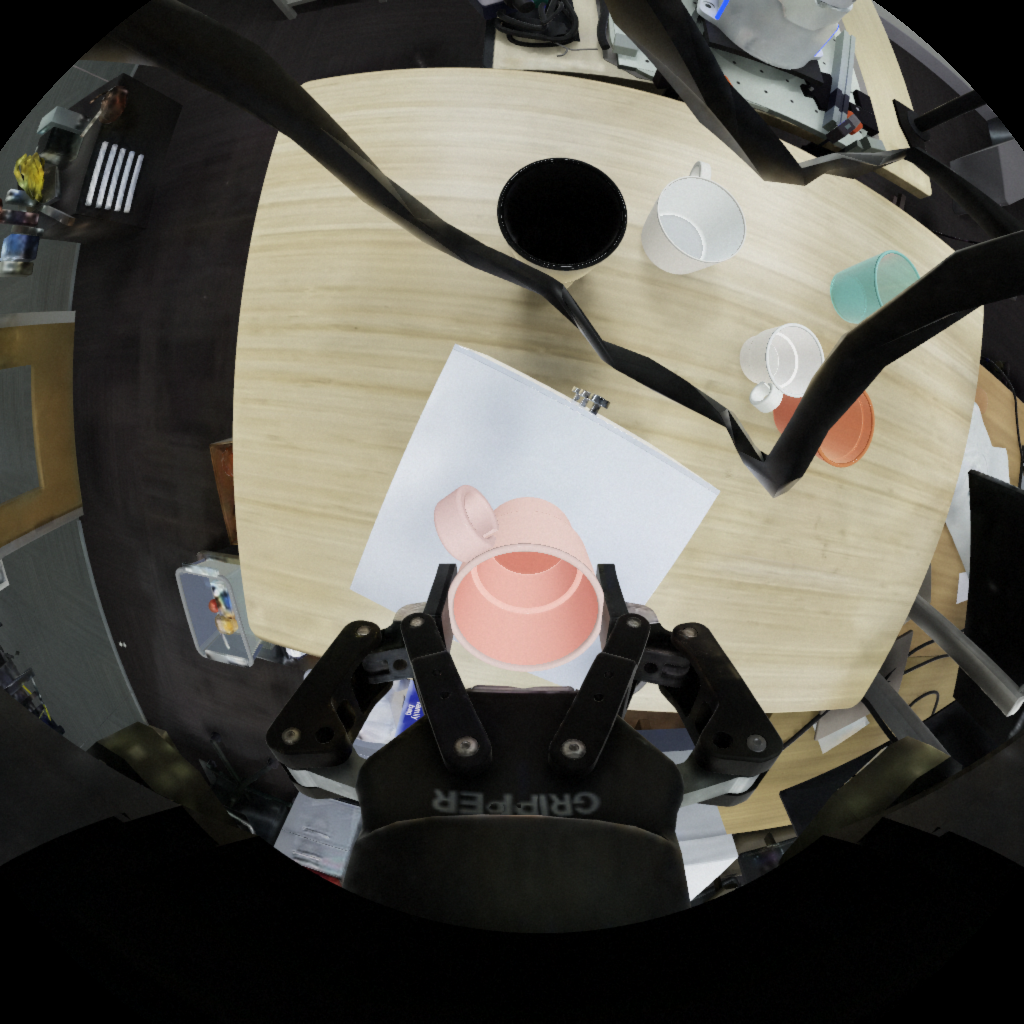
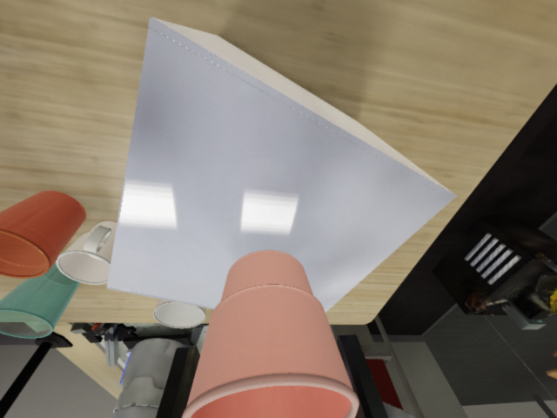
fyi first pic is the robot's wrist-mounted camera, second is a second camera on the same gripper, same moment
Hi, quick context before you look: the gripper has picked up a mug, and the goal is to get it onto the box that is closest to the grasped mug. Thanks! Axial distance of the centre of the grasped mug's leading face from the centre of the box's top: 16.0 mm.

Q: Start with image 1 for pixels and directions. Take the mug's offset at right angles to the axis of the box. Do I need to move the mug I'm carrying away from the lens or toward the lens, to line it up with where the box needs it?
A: I need to move it away from the lens.
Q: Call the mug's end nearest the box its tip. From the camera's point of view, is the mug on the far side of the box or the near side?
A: The near side
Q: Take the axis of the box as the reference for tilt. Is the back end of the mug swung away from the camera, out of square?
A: Yes
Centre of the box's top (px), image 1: [526, 545]
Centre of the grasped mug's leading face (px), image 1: [527, 537]
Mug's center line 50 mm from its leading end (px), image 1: [526, 592]
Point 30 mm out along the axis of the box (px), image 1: [525, 568]
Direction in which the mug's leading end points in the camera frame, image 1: [0.05, -0.41, 0.91]
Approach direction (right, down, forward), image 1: [0.05, -0.32, 0.95]
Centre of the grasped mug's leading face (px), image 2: [266, 278]
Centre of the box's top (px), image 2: [266, 246]
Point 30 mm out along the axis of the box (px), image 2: [269, 287]
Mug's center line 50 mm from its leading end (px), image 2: [270, 371]
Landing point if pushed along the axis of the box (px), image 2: [265, 258]
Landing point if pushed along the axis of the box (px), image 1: [528, 526]
